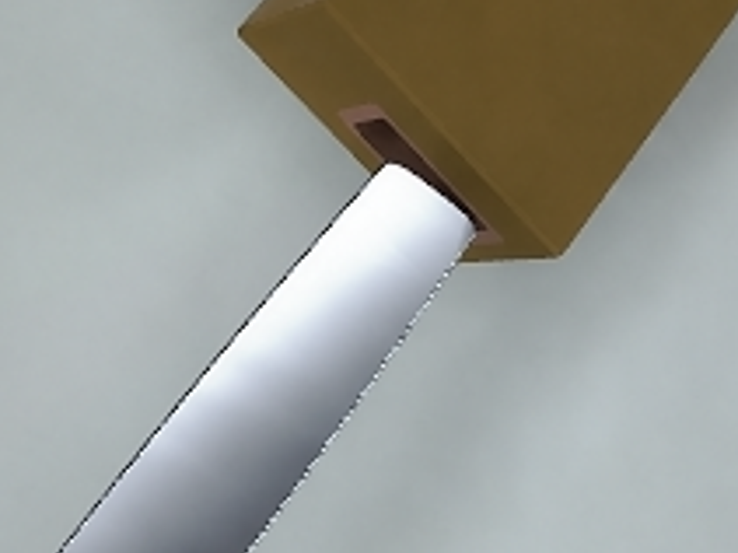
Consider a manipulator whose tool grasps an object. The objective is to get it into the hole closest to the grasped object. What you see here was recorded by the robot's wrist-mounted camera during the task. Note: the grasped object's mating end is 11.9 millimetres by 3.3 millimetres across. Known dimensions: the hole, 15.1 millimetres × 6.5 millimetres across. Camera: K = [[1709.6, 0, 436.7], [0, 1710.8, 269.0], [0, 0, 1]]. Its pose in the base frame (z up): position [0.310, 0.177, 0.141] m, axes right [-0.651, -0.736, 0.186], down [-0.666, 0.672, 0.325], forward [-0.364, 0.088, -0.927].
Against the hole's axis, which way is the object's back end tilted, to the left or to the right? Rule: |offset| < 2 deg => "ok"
ok
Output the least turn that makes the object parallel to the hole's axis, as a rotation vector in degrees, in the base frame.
[0, 0, 0]
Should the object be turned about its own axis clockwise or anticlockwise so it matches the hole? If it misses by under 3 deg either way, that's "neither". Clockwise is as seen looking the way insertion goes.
Clockwise
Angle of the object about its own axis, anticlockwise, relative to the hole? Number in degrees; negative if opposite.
+23.3
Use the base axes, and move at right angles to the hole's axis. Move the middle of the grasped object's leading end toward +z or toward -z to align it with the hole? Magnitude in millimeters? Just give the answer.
9.0 mm -z
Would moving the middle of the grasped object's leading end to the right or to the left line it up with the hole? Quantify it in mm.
1.9 mm left
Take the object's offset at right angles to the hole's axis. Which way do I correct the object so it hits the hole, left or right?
left
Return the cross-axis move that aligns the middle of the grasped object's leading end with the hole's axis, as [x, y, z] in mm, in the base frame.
[-1.9, 4.8, -9.0]
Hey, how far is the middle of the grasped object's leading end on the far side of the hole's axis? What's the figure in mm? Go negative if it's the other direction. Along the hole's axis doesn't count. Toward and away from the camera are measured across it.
-10.2
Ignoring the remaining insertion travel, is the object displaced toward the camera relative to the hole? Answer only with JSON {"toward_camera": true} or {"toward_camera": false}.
{"toward_camera": true}
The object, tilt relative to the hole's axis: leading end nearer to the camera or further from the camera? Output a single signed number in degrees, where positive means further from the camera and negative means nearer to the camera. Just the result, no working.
+0.5
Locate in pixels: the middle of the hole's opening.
[419, 177]
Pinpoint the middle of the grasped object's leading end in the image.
[431, 197]
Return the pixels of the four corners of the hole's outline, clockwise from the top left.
[349, 124], [383, 117], [489, 230], [453, 233]
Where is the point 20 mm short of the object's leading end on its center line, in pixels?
[295, 373]
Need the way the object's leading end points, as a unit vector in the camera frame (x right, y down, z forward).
[0.56, -0.74, 0.37]
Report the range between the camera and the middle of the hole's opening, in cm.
16.0 cm
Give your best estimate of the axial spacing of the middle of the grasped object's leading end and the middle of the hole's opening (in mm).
5.2
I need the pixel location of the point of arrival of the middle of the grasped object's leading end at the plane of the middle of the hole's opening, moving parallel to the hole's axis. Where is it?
[464, 153]
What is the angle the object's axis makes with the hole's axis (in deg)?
0.5
